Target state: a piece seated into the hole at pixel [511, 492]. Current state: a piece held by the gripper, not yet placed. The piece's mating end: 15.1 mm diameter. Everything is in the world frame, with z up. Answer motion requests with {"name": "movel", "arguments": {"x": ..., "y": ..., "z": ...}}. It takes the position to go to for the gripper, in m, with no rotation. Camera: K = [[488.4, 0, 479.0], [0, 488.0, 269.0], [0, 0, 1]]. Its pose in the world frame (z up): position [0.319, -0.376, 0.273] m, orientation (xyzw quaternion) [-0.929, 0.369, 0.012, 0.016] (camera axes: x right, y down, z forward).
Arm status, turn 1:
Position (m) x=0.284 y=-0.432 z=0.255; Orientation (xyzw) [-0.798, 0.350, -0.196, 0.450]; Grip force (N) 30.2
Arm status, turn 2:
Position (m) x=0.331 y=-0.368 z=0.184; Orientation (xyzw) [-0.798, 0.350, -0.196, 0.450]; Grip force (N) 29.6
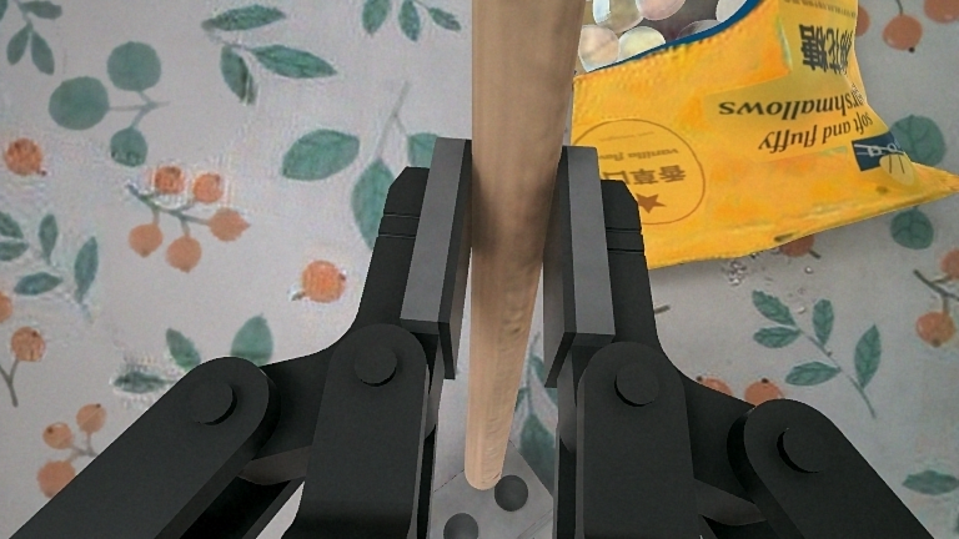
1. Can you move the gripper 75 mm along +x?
{"name": "movel", "arguments": {"x": 0.406, "y": -0.368, "z": 0.184}}
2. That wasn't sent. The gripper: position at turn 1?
x=0.284 y=-0.432 z=0.255
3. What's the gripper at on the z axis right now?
0.184 m
